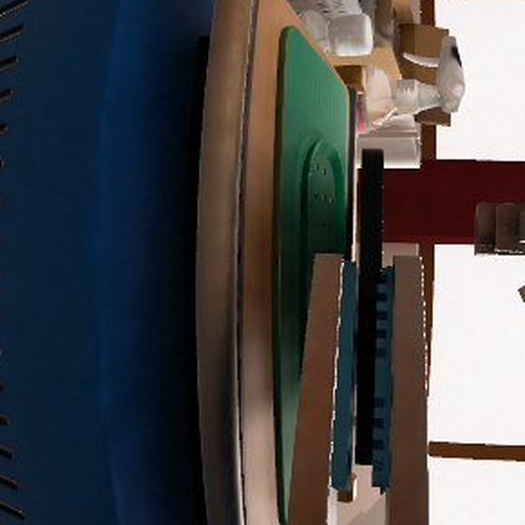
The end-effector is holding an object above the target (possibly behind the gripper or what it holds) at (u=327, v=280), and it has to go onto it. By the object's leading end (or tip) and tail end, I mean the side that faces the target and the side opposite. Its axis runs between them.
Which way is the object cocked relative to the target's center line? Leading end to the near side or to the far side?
near side
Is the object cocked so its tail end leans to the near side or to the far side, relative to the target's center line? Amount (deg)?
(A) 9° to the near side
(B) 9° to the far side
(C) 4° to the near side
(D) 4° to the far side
B
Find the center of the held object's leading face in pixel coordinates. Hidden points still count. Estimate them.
[367, 280]
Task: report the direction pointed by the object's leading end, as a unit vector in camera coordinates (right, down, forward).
[-1.00, -0.03, 0.05]
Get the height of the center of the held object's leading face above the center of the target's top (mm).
14.4
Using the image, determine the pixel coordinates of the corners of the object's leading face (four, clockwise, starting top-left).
[361, 142], [372, 197], [369, 333], [354, 475]
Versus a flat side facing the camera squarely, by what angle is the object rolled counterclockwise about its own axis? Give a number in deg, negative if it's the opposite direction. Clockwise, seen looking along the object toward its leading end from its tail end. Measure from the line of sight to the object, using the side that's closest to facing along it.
+6
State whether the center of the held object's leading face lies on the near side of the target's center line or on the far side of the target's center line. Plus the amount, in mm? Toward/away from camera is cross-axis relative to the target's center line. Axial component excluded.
Can't tell exactly from this view: somewhere between 3.0 mm to the near side and 9.0 mm to the far side. I'd look again from closer, or from another side.
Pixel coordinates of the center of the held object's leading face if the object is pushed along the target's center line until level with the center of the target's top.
[330, 279]
